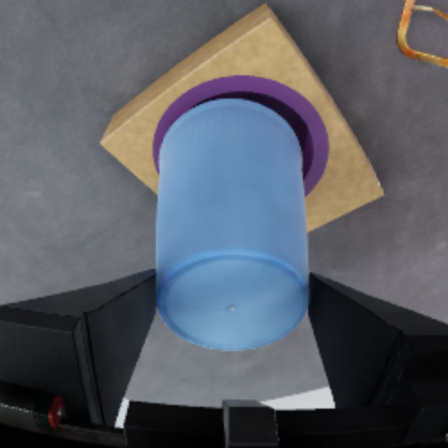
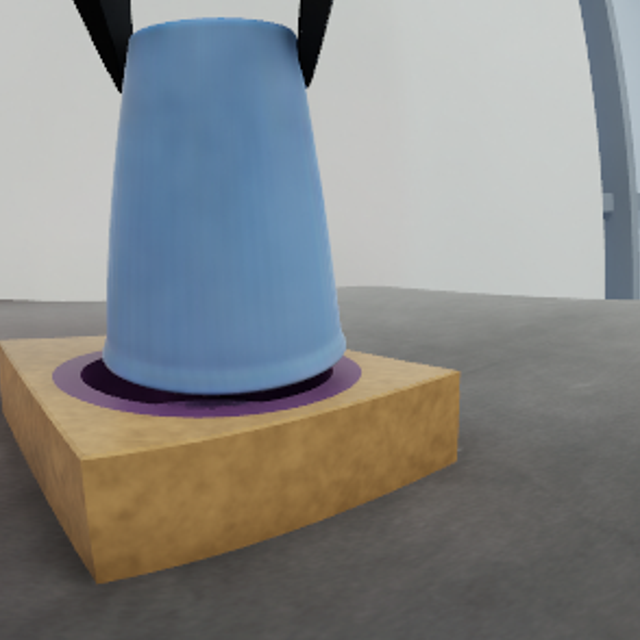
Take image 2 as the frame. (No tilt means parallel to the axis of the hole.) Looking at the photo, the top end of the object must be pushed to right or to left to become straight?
right
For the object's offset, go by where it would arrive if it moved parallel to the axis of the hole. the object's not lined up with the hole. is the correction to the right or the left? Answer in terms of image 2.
to the left
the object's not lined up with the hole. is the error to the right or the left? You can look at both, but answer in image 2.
to the right
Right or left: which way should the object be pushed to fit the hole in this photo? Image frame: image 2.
It should be pushed to the left.
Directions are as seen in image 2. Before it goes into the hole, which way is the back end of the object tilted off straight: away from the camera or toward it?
The back end is tilted 8° toward the camera.
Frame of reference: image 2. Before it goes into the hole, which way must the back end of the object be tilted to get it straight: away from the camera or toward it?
The back end must be tilted 8° away from the camera.
